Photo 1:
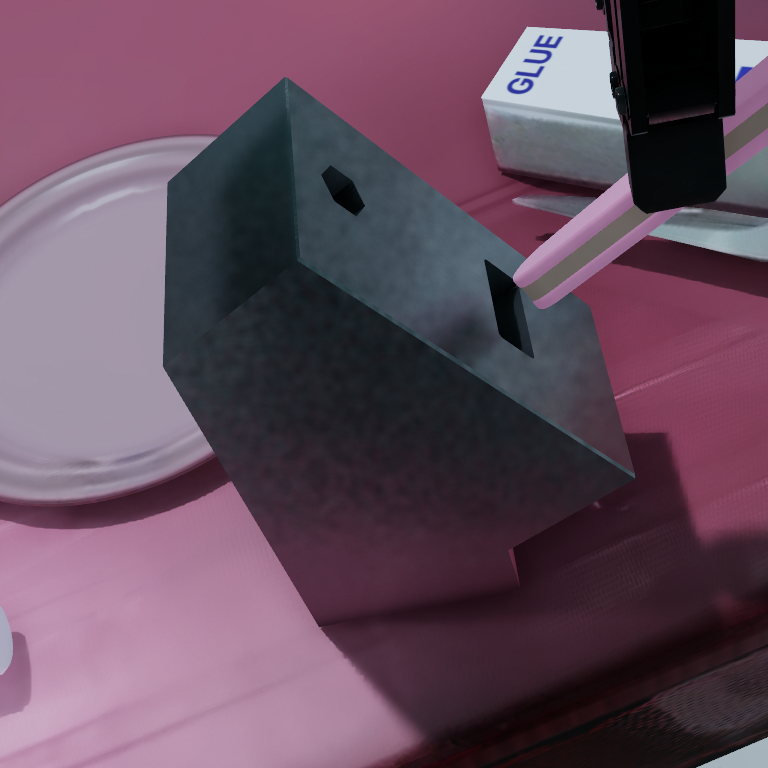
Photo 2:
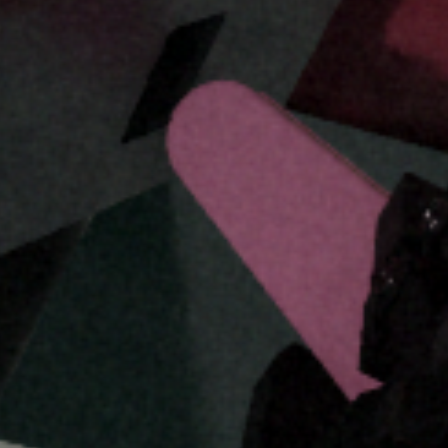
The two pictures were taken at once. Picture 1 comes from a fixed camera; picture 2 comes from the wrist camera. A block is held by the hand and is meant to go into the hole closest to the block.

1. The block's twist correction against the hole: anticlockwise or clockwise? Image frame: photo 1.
The twist correction is anticlockwise.
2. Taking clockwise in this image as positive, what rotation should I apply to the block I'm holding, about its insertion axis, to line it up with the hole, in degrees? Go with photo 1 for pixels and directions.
-31.2°
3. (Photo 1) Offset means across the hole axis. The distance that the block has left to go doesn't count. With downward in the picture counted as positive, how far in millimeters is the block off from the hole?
-1.0 mm
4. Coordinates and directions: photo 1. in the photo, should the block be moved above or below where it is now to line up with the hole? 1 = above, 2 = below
2
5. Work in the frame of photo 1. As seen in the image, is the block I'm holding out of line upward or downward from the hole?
upward
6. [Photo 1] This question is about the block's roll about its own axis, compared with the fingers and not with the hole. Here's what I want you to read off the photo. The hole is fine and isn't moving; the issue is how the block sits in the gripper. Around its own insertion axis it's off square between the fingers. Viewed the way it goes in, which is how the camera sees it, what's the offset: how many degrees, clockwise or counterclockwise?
18.6 degrees clockwise
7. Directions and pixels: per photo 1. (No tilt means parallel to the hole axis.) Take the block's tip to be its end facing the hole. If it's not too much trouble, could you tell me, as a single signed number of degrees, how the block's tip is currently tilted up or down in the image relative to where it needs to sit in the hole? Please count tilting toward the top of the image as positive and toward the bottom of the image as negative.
-3.6°
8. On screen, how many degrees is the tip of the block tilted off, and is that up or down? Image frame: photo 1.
3.6°, down
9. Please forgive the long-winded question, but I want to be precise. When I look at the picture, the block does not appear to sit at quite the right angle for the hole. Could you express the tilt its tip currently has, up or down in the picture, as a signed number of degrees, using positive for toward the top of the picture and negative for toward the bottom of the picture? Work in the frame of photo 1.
-3.6°
